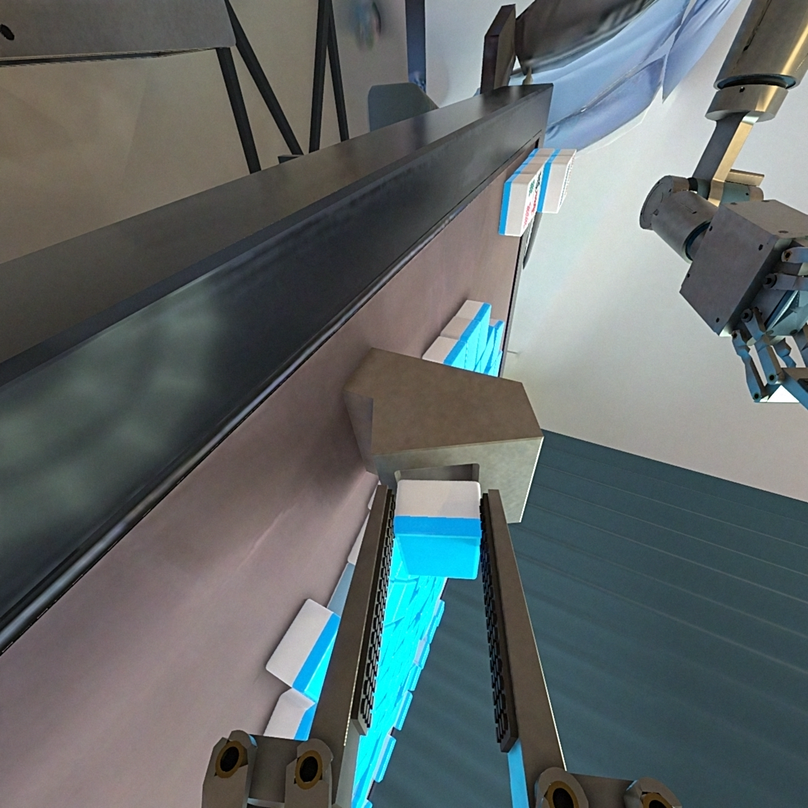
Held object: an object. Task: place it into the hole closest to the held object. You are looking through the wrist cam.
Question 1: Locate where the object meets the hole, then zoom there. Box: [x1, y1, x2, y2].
[320, 410, 490, 580]
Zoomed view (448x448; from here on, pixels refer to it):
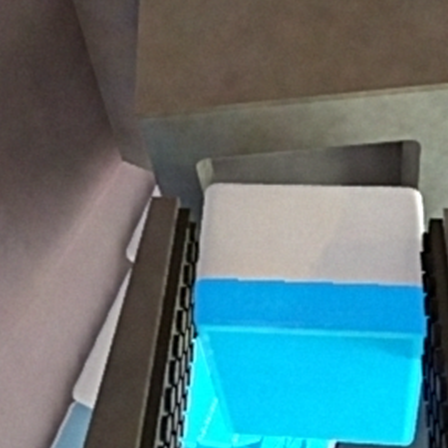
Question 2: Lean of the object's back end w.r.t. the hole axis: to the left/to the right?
Left
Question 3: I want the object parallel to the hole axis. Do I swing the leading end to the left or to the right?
Left
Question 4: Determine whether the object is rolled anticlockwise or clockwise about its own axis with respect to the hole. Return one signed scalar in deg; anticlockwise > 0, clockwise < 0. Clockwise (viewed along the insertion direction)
-1.0
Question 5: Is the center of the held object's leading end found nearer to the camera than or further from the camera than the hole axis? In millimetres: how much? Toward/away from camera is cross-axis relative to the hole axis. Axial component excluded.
Further, 6 mm
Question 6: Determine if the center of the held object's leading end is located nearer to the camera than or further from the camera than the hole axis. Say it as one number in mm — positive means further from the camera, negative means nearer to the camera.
6
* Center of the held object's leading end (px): (315, 256)
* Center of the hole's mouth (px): (314, 228)
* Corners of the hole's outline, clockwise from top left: (194, 159), (421, 138), (412, 283), (230, 298)
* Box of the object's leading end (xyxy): [204, 180, 421, 319]
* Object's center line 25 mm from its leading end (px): (313, 392)
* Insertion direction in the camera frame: [-0.03, -0.71, 0.70]
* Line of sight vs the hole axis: 61.1 deg
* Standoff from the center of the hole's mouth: 3 mm
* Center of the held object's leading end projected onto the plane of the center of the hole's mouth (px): (314, 242)
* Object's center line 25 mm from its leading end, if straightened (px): (330, 392)
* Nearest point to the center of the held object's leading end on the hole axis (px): (316, 241)
